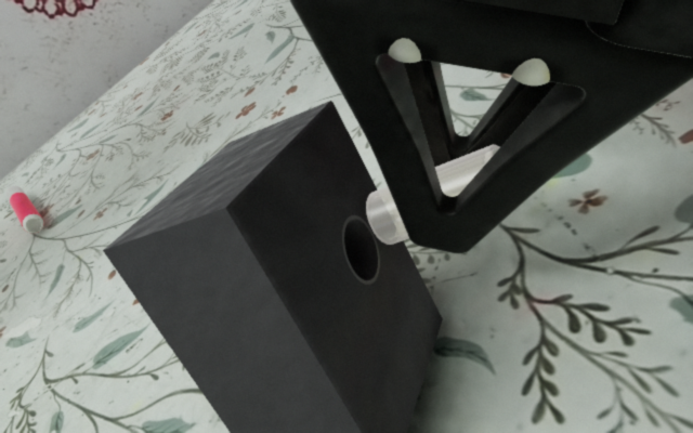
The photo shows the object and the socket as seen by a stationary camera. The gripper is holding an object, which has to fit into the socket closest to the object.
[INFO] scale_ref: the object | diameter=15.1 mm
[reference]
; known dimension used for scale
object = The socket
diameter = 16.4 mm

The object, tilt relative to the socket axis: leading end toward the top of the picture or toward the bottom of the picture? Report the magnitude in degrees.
down, 3°

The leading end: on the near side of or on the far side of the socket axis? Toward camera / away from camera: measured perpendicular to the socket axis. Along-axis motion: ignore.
far side

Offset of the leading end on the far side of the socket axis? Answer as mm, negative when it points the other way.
10.7

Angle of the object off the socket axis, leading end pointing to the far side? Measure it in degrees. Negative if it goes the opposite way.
5
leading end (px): [382, 218]
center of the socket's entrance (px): [361, 249]
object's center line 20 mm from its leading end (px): [446, 194]
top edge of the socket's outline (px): [353, 219]
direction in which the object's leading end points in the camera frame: [-0.78, 0.30, 0.55]
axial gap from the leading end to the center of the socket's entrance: 3.0 mm
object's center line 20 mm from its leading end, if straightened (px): [450, 198]
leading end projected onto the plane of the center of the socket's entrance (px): [373, 220]
